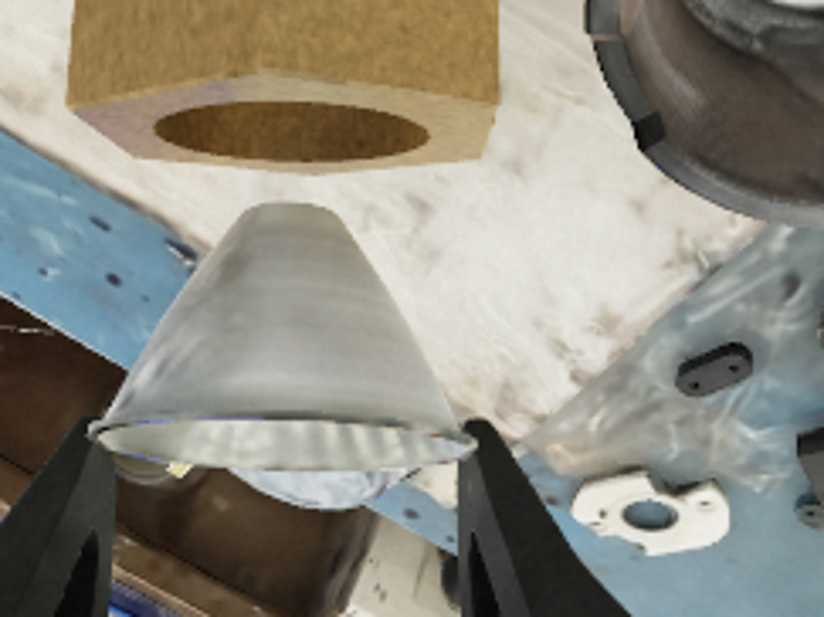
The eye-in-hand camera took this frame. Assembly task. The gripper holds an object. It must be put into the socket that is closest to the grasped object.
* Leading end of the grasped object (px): (290, 219)
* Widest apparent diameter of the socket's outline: 276 px
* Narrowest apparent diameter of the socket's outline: 61 px
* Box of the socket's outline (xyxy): [153, 101, 429, 162]
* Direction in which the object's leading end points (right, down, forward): [0.03, -0.96, 0.27]
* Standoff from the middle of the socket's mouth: 11.3 mm
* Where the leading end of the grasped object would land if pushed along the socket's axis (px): (293, 138)
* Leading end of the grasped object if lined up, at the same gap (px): (289, 218)
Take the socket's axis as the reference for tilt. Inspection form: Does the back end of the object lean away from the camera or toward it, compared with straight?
The back end leans 12° toward the camera.
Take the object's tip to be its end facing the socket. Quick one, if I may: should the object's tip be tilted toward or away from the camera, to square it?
Toward
